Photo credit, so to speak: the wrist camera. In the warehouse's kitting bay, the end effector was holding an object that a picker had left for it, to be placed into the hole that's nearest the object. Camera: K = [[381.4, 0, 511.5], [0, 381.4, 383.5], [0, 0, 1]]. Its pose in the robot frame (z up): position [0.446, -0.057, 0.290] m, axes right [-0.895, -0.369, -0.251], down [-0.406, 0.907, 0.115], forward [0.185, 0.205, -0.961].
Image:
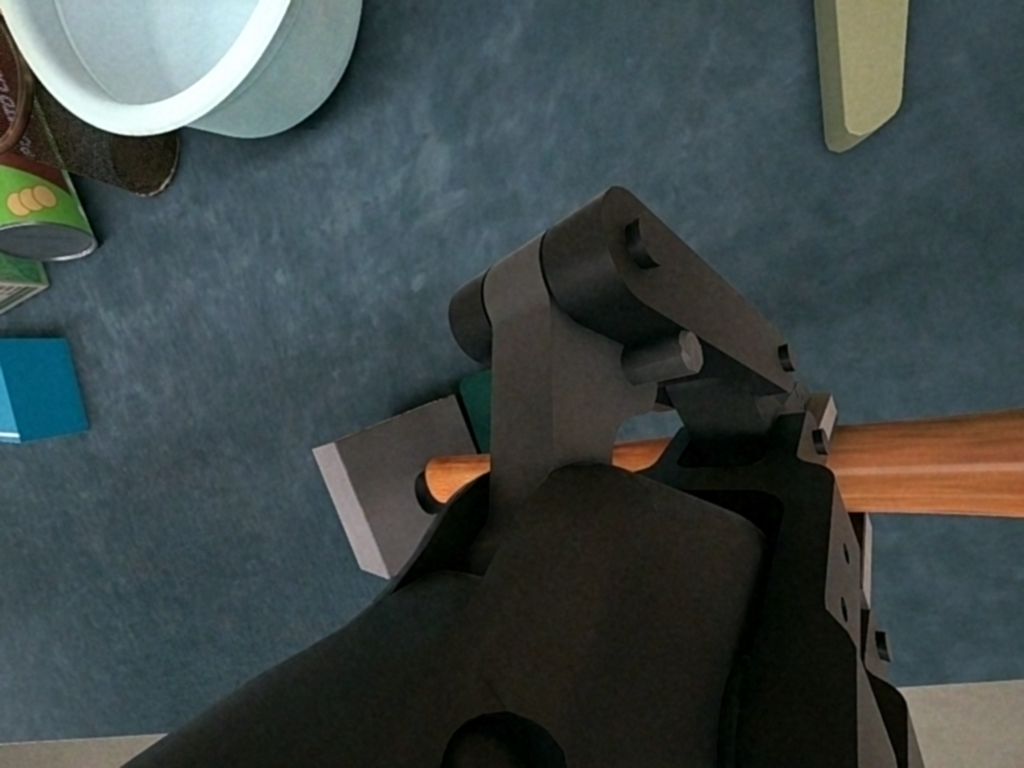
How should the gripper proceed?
Move the object 8 mm down in the image and 4 mm farther from the camera. Then push it straight in.
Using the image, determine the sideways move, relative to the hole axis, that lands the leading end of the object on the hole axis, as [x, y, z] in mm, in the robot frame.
[-6.3, 6.2, -0.8]
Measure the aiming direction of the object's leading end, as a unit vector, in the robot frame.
[0.65, 0.58, -0.49]
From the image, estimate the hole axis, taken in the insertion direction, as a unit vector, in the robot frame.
[0.64, 0.58, -0.50]
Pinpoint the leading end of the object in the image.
(440, 479)
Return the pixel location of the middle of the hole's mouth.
(430, 492)
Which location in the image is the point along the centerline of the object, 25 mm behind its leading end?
(463, 478)
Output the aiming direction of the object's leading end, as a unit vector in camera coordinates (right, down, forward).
[-0.67, 0.20, 0.71]
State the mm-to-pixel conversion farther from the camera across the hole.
1.3
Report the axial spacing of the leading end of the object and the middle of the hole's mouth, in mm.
19
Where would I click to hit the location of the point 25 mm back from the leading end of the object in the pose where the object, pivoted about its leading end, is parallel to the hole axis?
(462, 478)
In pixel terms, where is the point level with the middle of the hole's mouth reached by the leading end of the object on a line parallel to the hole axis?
(424, 480)
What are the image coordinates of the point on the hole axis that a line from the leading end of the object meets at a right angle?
(445, 491)
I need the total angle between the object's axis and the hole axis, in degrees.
1
